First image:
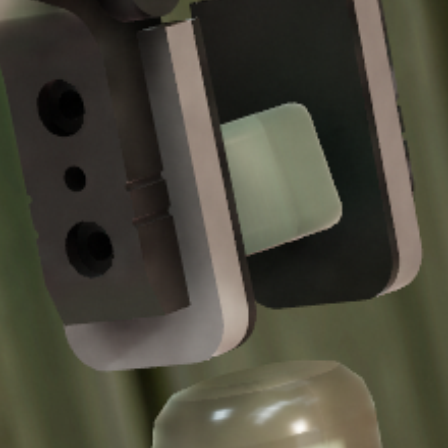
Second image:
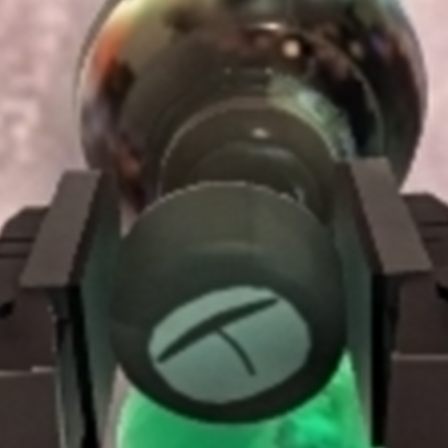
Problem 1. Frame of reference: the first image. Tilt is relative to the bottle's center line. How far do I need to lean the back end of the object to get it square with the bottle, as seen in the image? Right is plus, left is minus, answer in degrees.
7°
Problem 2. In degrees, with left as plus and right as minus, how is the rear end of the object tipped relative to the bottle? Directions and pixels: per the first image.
+7°
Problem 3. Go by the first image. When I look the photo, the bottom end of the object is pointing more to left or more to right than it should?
right
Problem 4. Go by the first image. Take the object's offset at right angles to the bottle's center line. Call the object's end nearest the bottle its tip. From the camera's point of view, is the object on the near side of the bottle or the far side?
The far side.
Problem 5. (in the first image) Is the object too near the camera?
No
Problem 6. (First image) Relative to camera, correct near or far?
Near
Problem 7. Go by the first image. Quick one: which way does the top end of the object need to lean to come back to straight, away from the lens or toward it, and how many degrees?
Toward the lens, 5°
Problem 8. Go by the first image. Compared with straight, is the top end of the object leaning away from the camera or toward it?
Away
